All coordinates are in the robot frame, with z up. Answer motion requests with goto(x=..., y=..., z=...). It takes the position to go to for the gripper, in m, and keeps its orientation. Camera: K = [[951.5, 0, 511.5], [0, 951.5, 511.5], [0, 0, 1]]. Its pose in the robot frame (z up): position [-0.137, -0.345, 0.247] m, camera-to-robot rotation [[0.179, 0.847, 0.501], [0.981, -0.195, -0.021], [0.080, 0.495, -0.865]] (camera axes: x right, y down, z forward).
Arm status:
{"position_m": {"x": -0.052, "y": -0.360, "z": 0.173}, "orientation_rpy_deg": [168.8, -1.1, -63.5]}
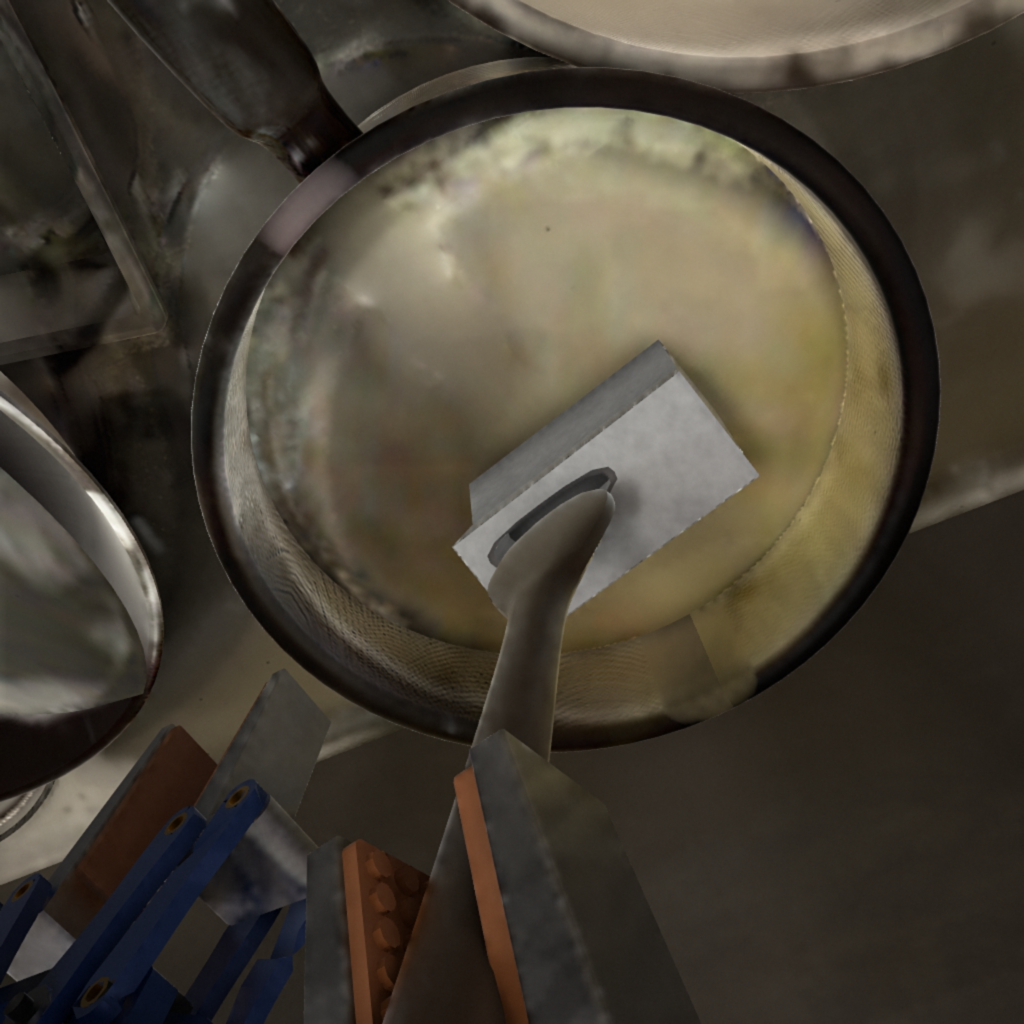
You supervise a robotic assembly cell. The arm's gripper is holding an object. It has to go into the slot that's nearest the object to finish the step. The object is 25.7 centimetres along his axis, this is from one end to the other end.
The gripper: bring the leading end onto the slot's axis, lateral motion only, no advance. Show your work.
Now at {"x": -0.052, "y": -0.360, "z": 0.173}
Move by {"x": 0.001, "y": -0.002, "z": 0.000}
x: -0.052 + 0.001 = -0.051
y: -0.360 - 0.002 = -0.362
z: 0.173 + 0.000 = 0.173
Final answer: goto(x=-0.051, y=-0.362, z=0.173)
